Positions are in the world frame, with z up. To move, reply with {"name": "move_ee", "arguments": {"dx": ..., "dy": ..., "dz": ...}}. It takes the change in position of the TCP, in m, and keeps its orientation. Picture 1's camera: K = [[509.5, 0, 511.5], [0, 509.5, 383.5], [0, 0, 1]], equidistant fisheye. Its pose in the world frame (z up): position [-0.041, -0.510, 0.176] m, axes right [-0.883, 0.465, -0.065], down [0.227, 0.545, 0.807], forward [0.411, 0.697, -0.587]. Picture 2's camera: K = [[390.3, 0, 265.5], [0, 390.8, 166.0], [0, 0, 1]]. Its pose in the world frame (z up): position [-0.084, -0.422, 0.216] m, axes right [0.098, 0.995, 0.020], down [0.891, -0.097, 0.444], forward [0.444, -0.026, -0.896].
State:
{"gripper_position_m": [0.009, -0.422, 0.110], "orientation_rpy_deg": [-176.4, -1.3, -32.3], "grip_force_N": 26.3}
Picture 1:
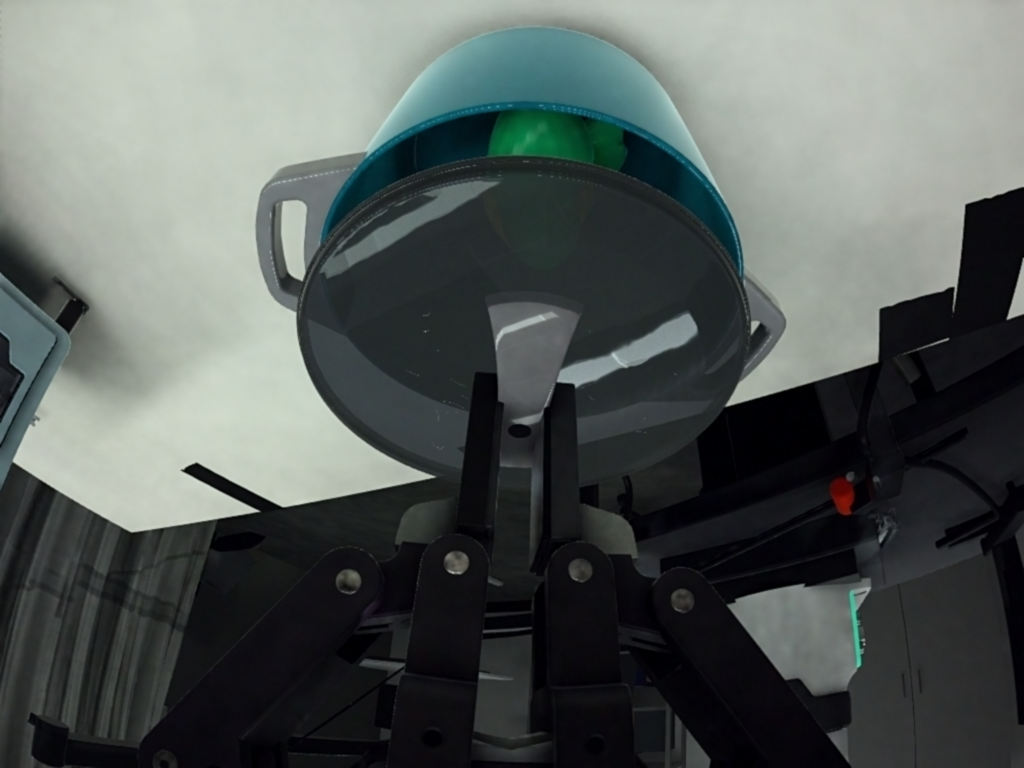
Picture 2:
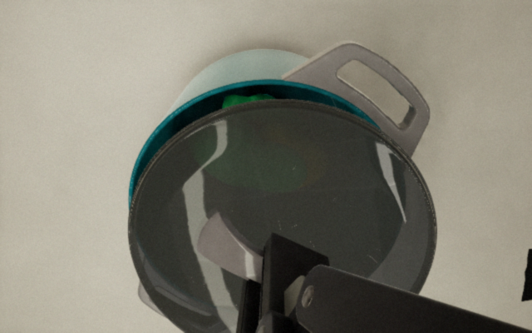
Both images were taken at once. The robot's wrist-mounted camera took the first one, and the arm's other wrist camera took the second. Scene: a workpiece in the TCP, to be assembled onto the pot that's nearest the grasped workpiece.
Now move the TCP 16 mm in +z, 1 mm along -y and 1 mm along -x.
{"name": "move_ee", "arguments": {"dx": -0.001, "dy": -0.001, "dz": 0.016}}
